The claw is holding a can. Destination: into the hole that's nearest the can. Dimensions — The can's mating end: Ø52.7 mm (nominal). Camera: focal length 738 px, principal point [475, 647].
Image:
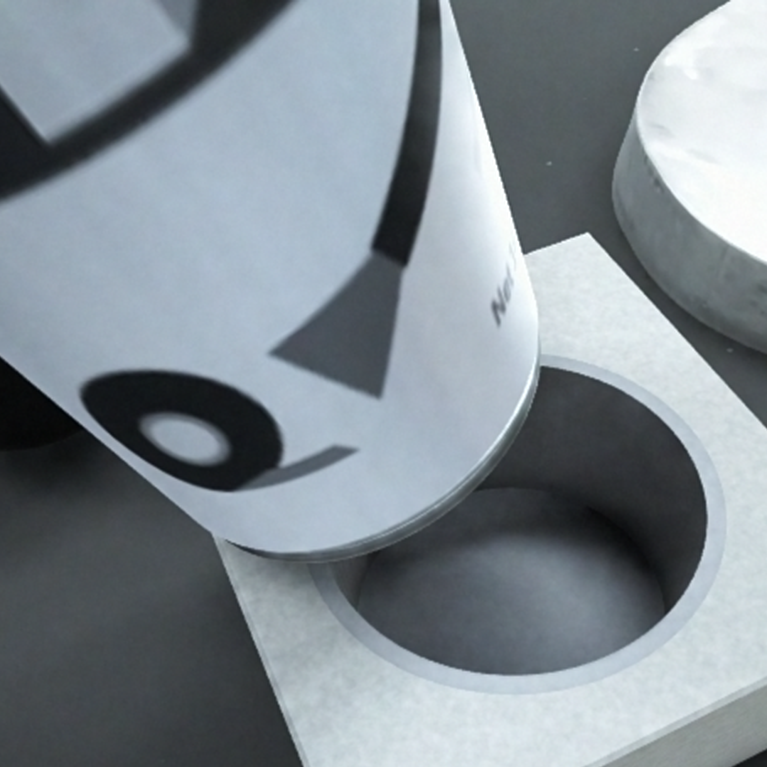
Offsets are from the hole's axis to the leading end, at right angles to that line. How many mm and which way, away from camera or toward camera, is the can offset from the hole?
13 mm away from the camera.

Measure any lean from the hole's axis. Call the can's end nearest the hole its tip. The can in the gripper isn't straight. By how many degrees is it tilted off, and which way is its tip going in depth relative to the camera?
2°, tip away from the camera

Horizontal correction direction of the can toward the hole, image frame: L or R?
R

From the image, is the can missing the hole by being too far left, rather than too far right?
Yes

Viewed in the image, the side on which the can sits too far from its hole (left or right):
Left

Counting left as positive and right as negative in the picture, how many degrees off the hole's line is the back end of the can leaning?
16°

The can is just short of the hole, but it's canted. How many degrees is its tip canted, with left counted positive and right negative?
-16°
